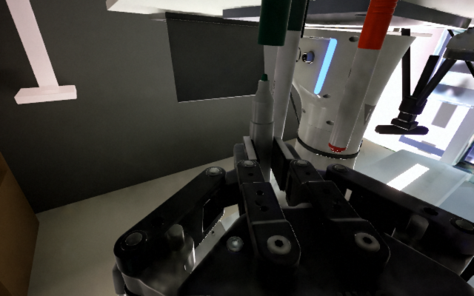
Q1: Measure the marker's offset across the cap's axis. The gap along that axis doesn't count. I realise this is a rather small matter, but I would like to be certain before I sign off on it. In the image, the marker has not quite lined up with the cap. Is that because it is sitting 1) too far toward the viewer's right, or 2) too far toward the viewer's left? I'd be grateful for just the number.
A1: 2
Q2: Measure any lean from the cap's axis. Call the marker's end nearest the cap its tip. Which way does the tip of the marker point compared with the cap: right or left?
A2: Left
